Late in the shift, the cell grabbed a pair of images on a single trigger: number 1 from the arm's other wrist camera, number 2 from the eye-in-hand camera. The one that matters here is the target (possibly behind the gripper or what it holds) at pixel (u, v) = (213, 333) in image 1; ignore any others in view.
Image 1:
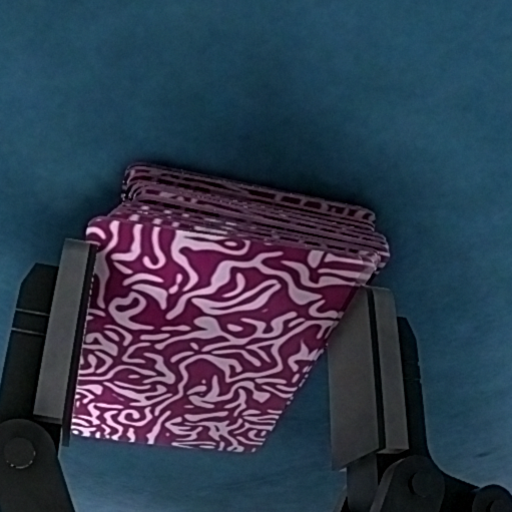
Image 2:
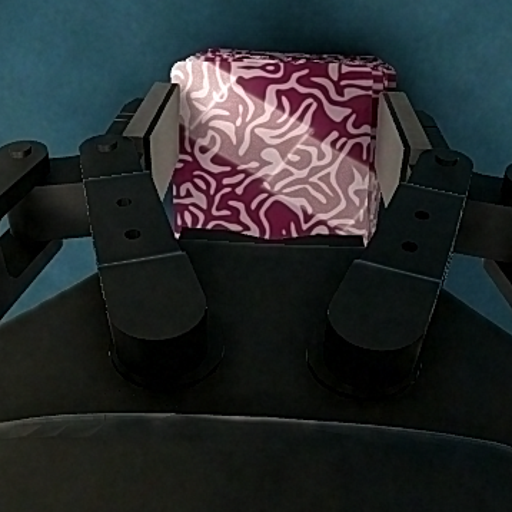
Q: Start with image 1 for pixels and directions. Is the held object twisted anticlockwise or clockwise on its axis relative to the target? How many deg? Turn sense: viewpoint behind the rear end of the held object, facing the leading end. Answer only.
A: anticlockwise, 0.9°
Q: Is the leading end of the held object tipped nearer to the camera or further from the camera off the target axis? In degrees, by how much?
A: further, 6.4°
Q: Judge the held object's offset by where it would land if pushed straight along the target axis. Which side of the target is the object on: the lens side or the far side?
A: the lens side
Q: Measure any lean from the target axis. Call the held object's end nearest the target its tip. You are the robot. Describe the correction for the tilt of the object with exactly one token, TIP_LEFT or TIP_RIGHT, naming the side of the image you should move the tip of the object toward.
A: TIP_RIGHT
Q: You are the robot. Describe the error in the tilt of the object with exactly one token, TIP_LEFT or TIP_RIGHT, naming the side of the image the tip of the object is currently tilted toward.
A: TIP_LEFT
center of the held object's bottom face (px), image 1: [202, 352]
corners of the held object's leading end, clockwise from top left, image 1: [113, 197], [385, 248], [258, 443], [72, 419]
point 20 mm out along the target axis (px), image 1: [212, 404]
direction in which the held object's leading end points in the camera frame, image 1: [-0.02, -0.66, 0.75]
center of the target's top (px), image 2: [288, 197]
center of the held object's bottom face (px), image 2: [278, 204]
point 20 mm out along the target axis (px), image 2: [287, 228]
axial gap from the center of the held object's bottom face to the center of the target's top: 6.3 mm
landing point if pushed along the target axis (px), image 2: [279, 195]
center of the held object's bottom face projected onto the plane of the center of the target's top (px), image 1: [203, 330]
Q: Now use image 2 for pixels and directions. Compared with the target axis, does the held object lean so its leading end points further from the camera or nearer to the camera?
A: further
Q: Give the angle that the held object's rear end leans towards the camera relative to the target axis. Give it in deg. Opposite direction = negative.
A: 6.7
